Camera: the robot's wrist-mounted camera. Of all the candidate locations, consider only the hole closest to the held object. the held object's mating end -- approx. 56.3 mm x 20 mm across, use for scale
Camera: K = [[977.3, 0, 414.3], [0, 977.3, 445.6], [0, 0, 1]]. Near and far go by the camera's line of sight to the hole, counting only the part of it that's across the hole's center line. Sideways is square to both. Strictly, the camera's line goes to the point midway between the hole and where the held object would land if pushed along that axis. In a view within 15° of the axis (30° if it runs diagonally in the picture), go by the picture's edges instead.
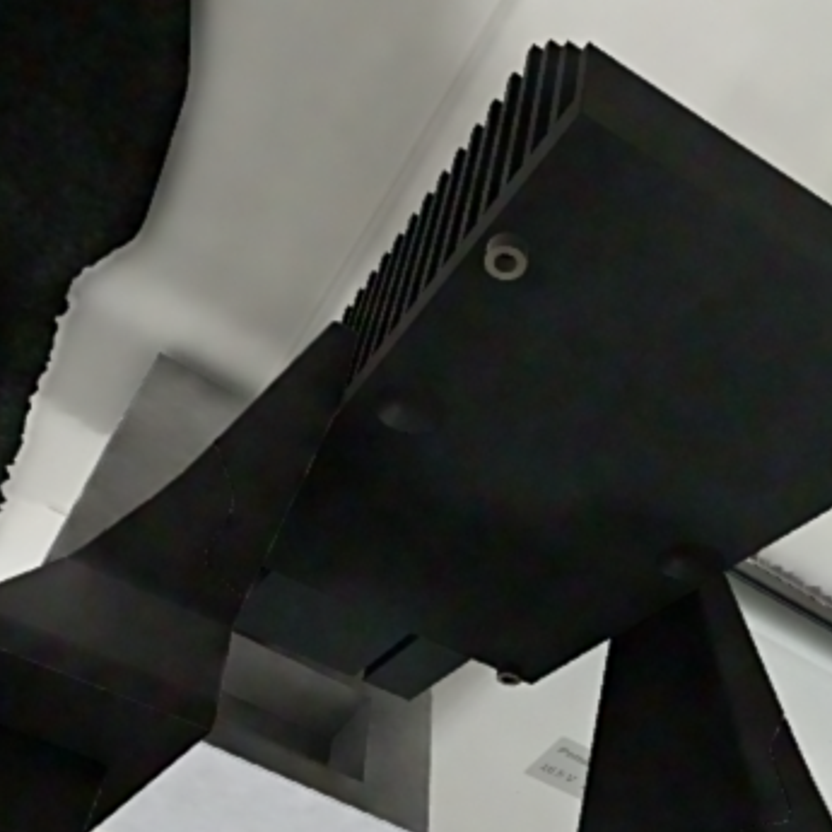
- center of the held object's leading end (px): [303, 610]
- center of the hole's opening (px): [244, 681]
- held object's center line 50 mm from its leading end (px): [418, 499]
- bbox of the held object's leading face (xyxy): [164, 517, 425, 701]
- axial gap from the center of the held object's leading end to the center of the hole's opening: 0.0109 m
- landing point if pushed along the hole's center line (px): [279, 640]
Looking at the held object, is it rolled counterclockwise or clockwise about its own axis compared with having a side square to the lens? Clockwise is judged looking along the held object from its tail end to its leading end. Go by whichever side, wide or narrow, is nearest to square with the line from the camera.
counterclockwise
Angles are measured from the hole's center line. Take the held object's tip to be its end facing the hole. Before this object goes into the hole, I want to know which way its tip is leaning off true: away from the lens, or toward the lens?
Away from the lens
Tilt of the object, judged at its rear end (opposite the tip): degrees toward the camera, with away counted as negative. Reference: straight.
17°
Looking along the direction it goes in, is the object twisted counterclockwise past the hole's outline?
Yes.
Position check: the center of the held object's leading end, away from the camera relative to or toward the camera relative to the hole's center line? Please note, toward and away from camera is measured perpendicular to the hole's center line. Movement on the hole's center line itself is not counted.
away
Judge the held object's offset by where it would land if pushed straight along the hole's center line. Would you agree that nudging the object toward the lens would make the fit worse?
No
